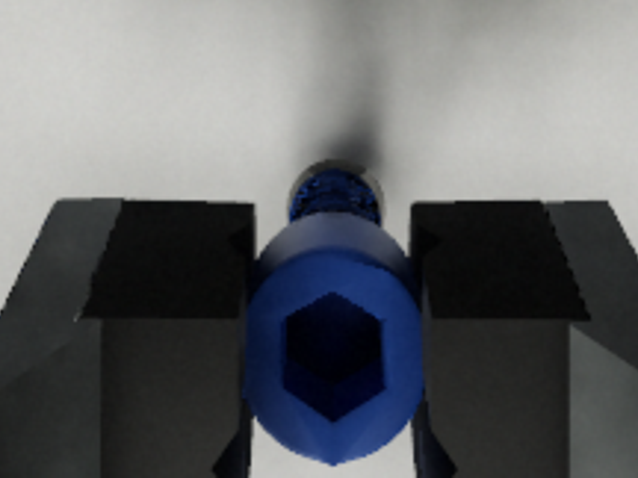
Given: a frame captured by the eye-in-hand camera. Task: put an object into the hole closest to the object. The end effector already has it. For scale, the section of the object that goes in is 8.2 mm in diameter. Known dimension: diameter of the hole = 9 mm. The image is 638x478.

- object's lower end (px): x=334, y=216
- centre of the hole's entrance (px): x=336, y=208
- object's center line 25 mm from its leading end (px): x=333, y=333
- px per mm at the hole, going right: 10.8
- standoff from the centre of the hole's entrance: 2.1 mm
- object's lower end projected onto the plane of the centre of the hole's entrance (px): x=334, y=204
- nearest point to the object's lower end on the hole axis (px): x=336, y=221
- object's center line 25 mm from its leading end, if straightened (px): x=333, y=410
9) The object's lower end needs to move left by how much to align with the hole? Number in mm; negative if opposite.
-0.1
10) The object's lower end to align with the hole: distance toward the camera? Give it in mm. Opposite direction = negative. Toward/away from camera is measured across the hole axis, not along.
-0.4
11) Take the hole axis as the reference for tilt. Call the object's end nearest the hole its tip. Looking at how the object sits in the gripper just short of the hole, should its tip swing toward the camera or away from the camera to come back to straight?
Its tip should swing 11.3° toward the camera.
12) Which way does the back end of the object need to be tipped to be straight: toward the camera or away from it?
The back end needs to be tipped away from the camera.
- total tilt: 11.3 degrees
